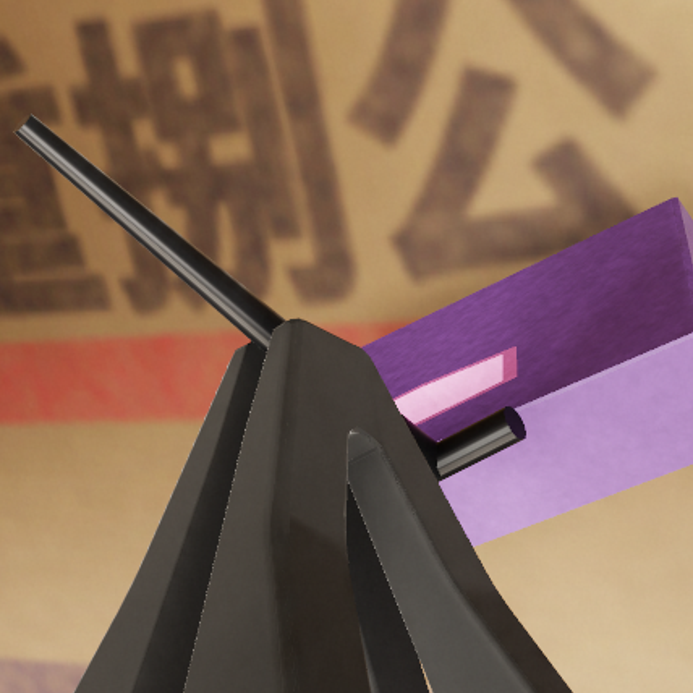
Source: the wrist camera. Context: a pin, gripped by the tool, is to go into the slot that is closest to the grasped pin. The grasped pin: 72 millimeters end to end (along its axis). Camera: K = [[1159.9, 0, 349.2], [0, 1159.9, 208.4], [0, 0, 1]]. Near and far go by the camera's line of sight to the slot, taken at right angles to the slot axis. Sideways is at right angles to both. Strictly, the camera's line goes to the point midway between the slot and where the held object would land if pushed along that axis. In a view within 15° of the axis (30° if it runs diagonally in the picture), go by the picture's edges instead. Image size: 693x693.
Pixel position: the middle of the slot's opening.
[420, 404]
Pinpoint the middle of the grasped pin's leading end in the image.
[441, 476]
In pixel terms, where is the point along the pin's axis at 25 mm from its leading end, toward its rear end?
[316, 370]
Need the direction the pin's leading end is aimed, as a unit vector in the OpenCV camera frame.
[0.66, 0.62, 0.42]
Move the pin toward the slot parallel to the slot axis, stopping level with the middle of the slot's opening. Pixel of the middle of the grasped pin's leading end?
[455, 491]
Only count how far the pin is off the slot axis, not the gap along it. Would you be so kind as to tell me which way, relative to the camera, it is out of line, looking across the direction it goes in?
Toward the camera
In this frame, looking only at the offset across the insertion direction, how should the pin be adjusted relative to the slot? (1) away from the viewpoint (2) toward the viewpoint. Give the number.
1
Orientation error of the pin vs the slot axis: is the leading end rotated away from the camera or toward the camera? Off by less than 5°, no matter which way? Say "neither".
neither
